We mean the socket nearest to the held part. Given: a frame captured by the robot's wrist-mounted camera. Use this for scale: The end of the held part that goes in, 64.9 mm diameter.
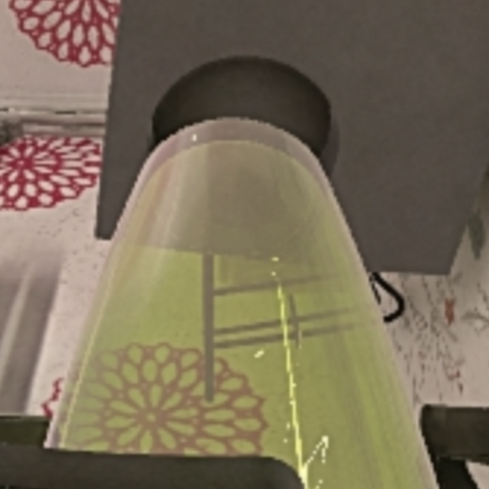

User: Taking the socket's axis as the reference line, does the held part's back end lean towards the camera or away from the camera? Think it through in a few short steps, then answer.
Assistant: Leading end at (232, 195)
50 mm back along its center line: (234, 310)
If it were straight, that would be at (238, 292)
The difference has a component of 18.4 px away from the camera
At about 2.97 px/mm, that's 18.4 / 2.97 = 6.2 mm
Its back end leans asin(6.2 / 50) = 7° that way, so its leading end points towards the camera
Answer: away
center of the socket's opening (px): (243, 147)
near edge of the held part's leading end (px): (225, 116)
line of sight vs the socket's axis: 26°
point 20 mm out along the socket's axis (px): (246, 173)
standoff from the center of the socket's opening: 34.5 mm
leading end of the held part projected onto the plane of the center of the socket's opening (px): (229, 147)
